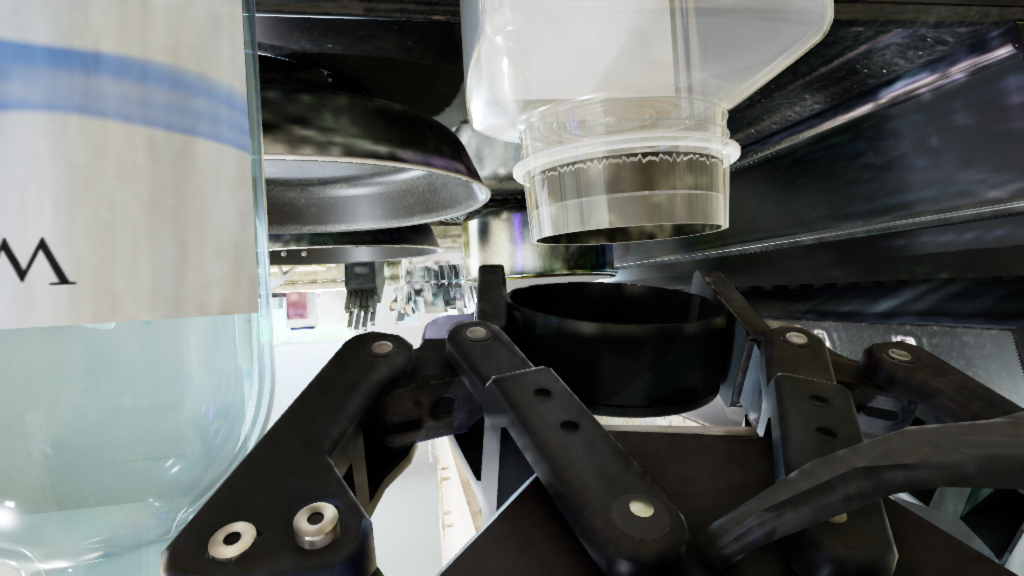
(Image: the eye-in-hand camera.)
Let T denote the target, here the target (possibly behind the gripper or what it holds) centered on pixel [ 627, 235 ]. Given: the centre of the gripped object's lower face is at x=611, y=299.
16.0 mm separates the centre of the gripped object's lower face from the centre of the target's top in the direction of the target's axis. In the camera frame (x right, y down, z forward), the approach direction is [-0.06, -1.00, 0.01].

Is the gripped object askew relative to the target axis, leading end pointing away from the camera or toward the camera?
Toward
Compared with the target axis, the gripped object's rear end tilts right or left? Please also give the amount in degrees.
7° left
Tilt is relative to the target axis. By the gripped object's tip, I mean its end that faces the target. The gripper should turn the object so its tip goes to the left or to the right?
So the tip goes to the left.
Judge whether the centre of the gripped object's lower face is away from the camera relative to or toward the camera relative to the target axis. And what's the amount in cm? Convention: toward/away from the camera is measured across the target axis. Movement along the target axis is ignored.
Hard to tell from this view: somewhere between 1.00 cm toward and 0.20 cm away. A closer look or another angle would help.
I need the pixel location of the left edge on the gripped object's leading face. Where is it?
x=504, y=293
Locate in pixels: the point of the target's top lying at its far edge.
x=626, y=242
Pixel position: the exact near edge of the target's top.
x=628, y=225
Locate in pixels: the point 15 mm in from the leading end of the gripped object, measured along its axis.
x=608, y=357
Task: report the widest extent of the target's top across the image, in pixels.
198
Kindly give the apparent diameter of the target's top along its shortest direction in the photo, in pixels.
17
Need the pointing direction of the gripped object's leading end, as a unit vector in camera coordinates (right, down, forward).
[0.03, -0.98, -0.18]
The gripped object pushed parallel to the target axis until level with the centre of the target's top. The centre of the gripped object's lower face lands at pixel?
x=608, y=236
